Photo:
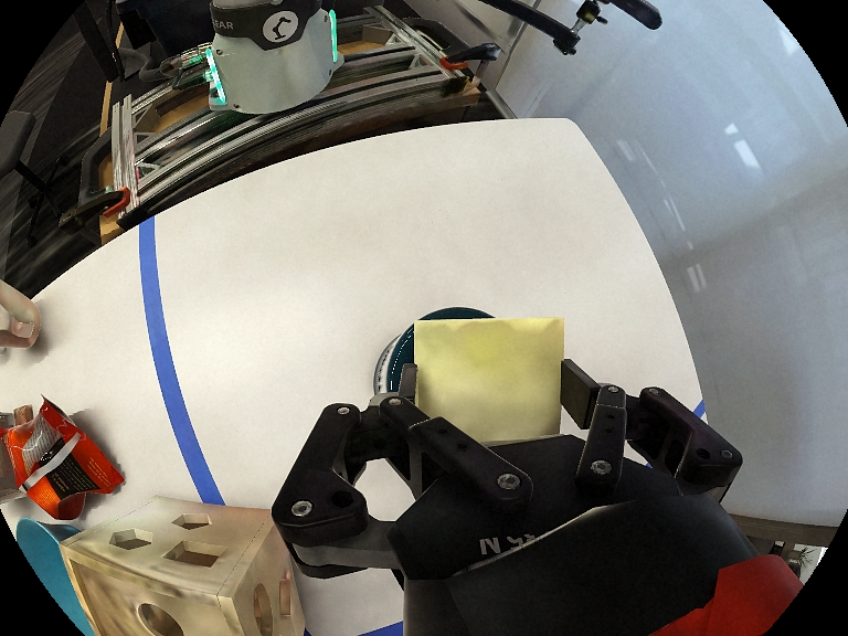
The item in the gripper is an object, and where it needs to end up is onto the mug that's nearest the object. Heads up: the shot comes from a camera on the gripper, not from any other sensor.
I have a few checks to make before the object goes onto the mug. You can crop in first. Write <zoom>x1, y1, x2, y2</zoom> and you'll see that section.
<zoom>300, 230, 590, 520</zoom>
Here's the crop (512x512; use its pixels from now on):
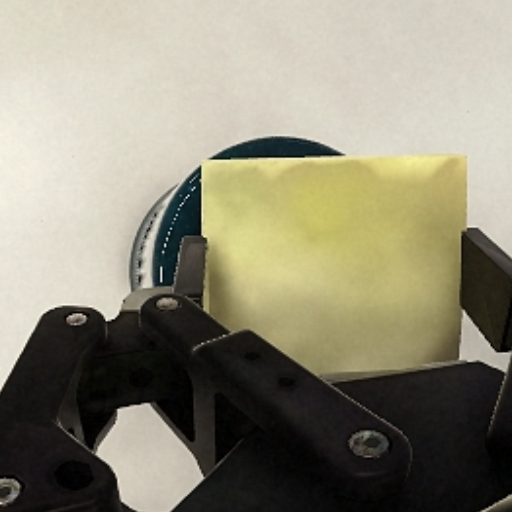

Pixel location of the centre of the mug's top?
(292, 267)

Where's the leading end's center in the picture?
(330, 285)

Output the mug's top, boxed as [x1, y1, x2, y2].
[158, 138, 408, 399]

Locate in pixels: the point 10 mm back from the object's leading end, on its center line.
(336, 292)

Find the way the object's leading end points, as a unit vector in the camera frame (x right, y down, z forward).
[0.03, 0.02, 1.00]

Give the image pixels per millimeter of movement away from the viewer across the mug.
2.7

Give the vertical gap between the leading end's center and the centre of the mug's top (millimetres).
28.6

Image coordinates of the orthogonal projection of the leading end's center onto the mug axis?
(323, 265)

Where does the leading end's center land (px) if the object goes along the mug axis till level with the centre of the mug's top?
(298, 285)

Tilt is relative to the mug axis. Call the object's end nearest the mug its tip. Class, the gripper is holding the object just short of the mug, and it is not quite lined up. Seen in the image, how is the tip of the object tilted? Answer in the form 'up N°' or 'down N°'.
up 11°

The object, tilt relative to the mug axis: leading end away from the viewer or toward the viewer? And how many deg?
13 degrees away

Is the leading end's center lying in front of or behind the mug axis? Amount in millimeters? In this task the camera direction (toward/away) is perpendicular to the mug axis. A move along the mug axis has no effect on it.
2.2 mm behind

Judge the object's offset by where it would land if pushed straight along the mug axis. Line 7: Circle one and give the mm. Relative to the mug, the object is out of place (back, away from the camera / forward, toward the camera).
Back, away from the camera, 2.2 mm
